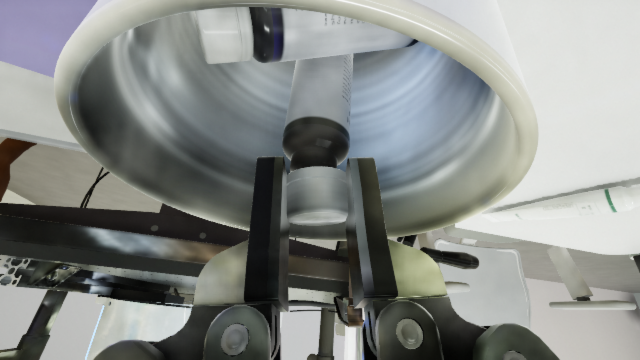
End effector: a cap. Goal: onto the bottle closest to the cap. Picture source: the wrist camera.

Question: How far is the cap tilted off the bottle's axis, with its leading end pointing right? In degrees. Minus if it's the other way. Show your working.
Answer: Leading end at [317, 179]
10 mm back along its center line: [317, 208]
If it were straight, that would be at [314, 207]
The difference has a component of 3.7 px right
At about 3.17 px/mm, that's 3.7 / 3.17 = 1.2 mm
Its back end leans asin(1.2 / 10) = 7° that way, so its leading end points left
=> -7

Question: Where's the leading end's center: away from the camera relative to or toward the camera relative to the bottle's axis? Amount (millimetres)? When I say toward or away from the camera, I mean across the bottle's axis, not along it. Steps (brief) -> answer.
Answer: Leading end at [317, 179], bottle at [312, 172]
Gap along the axis ≈ 3.5 mm
Pushed straight on, it lands at [317, 169]
Its miss has a component of 2.7 px toward the camera
Scale that way ≈ 1.4 px/mm
Offset = 2.7 / 1.4 = 1.9 mm
=> toward, 1.9 mm

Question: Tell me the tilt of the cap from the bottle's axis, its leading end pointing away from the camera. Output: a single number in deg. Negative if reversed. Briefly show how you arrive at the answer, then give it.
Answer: If it were straight, the cap would be seen about 63° from end-on
It's seen about 69° from end-on
Its back end leans 69 - 63 = 6° away from the camera, so its leading end points toward the camera
=> -6

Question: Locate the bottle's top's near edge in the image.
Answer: [314, 160]

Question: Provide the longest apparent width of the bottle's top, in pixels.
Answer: 47 px

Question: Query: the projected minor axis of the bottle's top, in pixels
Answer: 22 px

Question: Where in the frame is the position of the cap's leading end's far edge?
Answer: [315, 189]

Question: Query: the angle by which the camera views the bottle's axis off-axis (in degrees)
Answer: 62°

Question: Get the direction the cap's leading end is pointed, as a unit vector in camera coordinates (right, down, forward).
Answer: [-0.03, -0.93, 0.36]

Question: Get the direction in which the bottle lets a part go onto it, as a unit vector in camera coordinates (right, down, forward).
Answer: [0.08, -0.89, 0.45]
